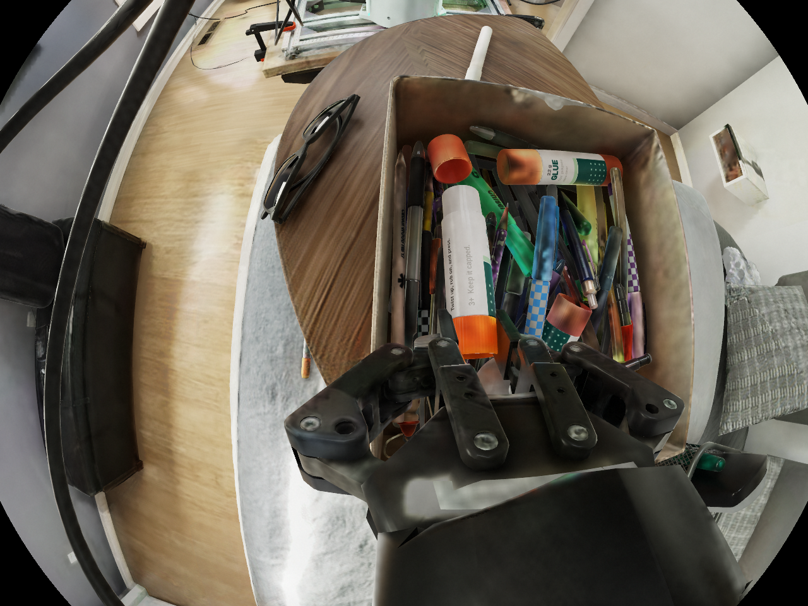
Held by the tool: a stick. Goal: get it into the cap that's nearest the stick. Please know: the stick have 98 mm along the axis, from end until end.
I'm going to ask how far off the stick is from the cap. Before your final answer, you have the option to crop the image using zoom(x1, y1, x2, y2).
zoom(410, 120, 640, 350)
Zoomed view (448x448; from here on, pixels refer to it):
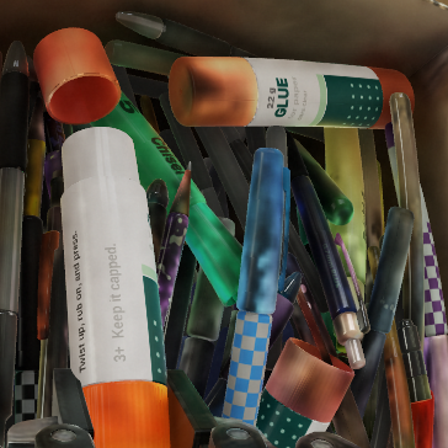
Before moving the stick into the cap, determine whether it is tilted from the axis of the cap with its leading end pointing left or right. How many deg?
Right, 8.9°
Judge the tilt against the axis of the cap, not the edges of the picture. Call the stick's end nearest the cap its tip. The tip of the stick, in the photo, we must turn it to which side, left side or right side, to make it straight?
left
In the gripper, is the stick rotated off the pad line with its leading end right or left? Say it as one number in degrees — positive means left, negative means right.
1.6
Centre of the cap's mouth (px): (84, 100)
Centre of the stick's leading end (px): (97, 148)
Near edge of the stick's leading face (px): (90, 127)
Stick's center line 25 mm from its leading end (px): (105, 215)
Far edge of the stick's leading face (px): (103, 168)
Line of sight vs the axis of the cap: 49.3°
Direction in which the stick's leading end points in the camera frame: [-0.01, -0.96, 0.29]
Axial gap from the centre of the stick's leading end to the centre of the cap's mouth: 21.6 mm
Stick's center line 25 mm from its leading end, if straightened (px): (117, 212)
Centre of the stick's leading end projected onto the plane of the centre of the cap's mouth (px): (81, 100)
